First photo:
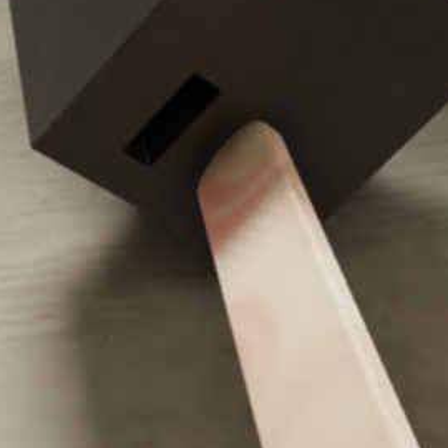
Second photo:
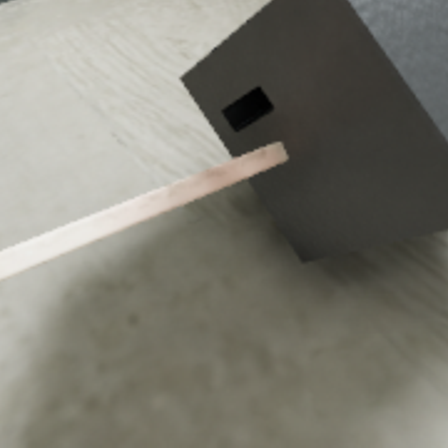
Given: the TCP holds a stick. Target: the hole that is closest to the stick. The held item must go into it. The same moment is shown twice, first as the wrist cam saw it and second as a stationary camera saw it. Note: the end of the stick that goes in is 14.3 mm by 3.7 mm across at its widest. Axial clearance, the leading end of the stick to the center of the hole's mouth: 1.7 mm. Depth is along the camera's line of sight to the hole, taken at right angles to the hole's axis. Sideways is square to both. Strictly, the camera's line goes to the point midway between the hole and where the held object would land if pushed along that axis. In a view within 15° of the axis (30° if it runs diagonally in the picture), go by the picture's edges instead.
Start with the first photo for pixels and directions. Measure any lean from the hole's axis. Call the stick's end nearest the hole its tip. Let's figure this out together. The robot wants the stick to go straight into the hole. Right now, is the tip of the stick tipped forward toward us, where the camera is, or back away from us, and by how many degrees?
Back away from us, 14 degrees.

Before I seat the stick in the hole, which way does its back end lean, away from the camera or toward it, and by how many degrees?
Toward the camera, by 14 degrees.

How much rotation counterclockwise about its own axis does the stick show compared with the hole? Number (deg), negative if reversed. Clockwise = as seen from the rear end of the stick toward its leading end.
-2

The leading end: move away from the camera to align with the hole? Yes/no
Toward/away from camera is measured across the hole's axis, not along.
no

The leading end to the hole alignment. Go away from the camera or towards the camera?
towards

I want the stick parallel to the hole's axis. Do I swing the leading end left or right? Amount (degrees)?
1° left

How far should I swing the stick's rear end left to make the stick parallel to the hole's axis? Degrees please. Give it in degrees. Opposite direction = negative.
-1

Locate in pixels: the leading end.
(233, 149)

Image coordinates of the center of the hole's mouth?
(171, 121)

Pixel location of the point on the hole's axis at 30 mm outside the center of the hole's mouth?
(214, 259)

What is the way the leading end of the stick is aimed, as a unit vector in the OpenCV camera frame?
[-0.13, -0.44, 0.89]

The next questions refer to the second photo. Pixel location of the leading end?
(275, 154)

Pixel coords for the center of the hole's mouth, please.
(247, 110)

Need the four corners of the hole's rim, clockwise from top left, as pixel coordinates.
(220, 110), (259, 85), (275, 109), (235, 133)

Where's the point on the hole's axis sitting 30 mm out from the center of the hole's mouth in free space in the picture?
(126, 193)

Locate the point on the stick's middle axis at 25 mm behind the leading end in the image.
(169, 198)

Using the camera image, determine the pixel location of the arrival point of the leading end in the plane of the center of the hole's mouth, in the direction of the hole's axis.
(281, 150)

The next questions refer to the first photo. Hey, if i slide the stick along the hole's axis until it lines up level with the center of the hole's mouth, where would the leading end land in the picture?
(231, 143)
